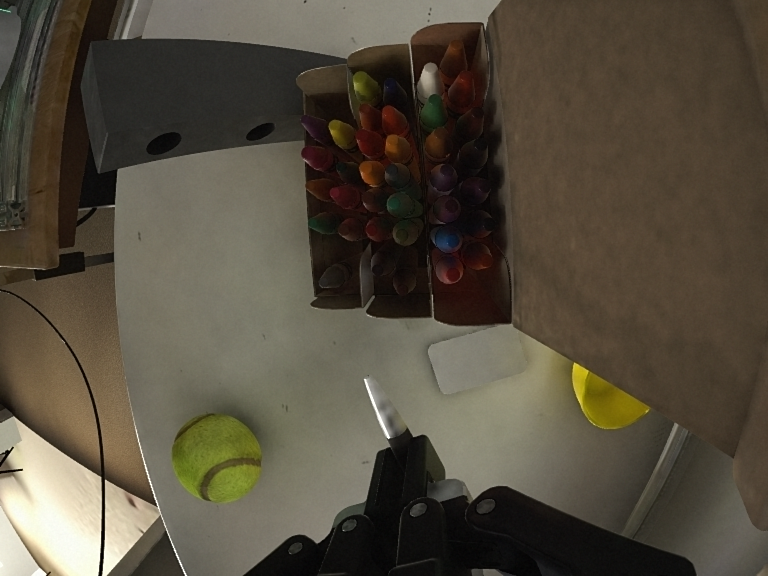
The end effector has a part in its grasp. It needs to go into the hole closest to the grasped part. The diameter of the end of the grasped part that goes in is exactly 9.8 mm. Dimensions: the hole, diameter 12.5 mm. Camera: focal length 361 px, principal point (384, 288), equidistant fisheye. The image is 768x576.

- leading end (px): (367, 376)
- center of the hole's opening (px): (260, 131)
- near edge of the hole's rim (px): (258, 125)
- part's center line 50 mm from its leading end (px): (422, 478)
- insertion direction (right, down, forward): [-0.43, -0.90, -0.10]
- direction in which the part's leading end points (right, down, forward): [-0.43, -0.90, -0.10]
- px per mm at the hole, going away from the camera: 1.0
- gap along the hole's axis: 100 mm
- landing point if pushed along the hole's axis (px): (249, 125)
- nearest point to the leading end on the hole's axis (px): (371, 365)

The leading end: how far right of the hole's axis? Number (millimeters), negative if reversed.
-3

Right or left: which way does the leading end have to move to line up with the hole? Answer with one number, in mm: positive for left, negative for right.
-3

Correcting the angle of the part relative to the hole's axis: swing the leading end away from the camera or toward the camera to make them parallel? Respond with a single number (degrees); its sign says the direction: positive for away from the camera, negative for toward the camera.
0

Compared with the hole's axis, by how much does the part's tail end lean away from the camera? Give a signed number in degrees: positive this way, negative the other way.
0

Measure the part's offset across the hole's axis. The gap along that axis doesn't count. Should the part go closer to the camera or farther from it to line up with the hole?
Farther

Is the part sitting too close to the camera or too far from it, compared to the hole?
Too close
